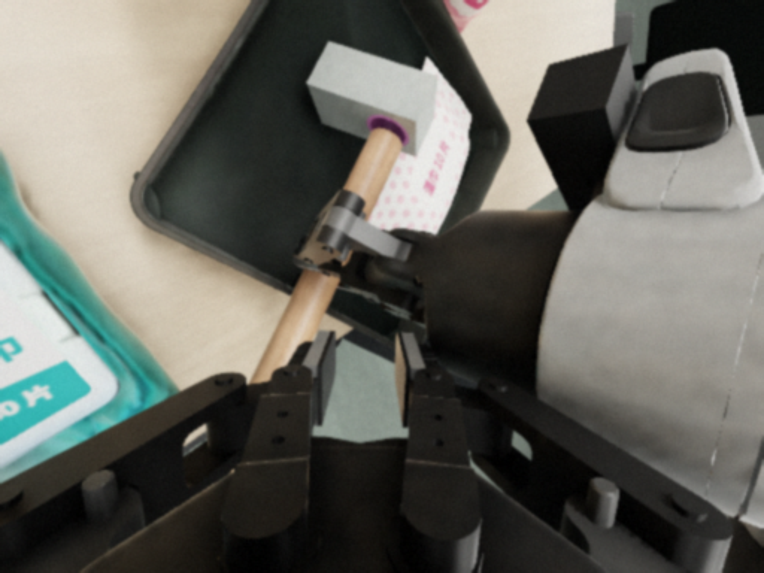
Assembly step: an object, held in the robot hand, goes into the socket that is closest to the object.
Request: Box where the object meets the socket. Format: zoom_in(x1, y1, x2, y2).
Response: zoom_in(300, 80, 450, 230)
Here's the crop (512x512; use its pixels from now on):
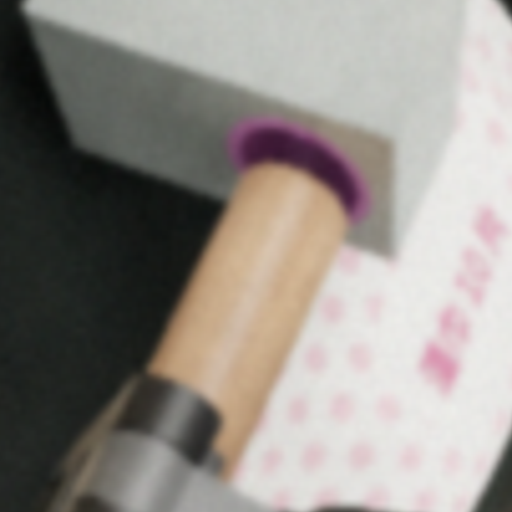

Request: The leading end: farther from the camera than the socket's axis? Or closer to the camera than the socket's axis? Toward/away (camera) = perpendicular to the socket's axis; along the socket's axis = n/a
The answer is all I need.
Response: farther

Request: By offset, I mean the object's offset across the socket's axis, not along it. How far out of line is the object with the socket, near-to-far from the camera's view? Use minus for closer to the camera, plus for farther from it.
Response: +4.8 mm

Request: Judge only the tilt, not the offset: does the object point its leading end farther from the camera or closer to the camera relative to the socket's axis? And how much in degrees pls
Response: farther, 1°

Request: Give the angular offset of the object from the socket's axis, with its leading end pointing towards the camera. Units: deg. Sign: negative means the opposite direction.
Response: -1

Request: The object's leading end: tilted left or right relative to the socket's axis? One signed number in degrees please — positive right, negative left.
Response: 0

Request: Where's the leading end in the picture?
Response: (296, 199)

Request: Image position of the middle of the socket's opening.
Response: (299, 174)

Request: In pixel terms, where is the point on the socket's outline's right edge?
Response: (356, 207)

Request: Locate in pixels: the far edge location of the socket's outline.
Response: (285, 204)

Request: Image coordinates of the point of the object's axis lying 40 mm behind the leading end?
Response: (220, 361)

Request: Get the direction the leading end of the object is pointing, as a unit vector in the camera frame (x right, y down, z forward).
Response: [0.40, -0.90, 0.17]

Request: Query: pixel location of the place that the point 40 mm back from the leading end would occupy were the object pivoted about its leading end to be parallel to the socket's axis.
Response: (219, 362)

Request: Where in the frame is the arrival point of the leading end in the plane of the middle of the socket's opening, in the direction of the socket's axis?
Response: (301, 190)

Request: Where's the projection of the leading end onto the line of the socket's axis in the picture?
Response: (294, 184)
